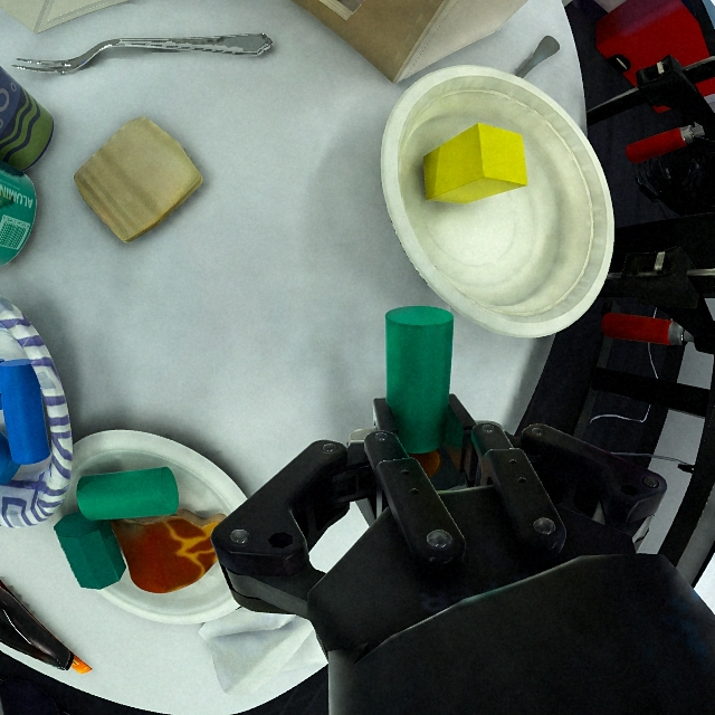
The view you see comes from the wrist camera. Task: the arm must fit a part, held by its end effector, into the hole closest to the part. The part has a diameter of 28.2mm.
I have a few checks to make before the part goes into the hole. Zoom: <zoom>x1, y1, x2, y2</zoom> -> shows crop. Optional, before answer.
<zoom>280, 280, 550, 550</zoom>
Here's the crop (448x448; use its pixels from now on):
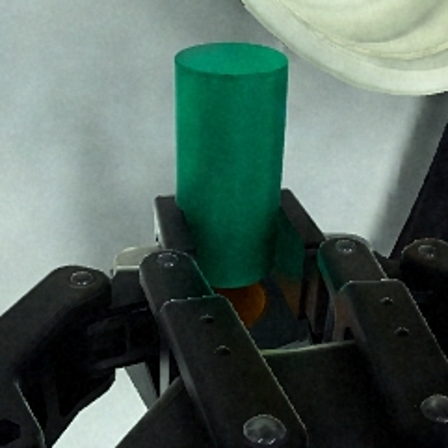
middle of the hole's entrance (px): [213, 297]
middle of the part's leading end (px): [225, 258]
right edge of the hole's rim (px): [264, 299]
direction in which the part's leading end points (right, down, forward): [0.04, 0.92, 0.39]
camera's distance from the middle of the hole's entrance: 17.4 cm
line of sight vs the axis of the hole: 50°
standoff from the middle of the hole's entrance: 8 mm
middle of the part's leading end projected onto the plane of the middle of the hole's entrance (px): [224, 280]
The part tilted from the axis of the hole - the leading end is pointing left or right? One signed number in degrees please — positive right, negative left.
1
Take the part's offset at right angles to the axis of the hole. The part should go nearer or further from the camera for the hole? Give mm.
Nearer, 8 mm.
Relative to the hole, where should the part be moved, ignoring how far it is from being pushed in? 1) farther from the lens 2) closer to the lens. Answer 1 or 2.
2
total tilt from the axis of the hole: 1°
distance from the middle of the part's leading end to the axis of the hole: 9 mm
